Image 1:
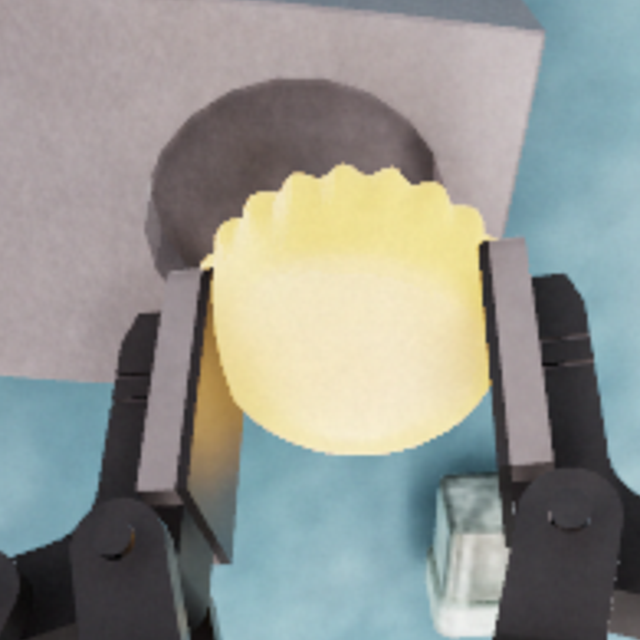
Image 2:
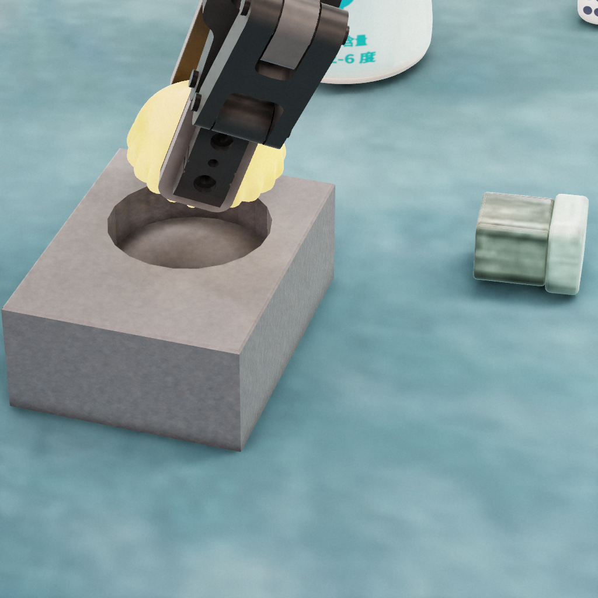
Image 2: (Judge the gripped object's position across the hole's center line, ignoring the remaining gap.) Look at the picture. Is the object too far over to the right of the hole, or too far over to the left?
right

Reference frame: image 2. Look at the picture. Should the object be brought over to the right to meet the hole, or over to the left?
left

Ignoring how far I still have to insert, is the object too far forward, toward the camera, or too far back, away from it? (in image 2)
It's too far back.

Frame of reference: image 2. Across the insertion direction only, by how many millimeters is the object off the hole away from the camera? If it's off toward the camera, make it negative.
+7.8 mm

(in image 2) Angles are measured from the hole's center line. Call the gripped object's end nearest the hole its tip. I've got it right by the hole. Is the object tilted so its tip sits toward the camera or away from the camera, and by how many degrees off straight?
Tip away from the camera, 7.9°

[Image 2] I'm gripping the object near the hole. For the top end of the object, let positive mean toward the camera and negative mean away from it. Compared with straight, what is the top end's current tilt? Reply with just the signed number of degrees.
7.9

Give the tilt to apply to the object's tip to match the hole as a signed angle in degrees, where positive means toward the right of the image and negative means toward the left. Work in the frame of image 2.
+5.6°
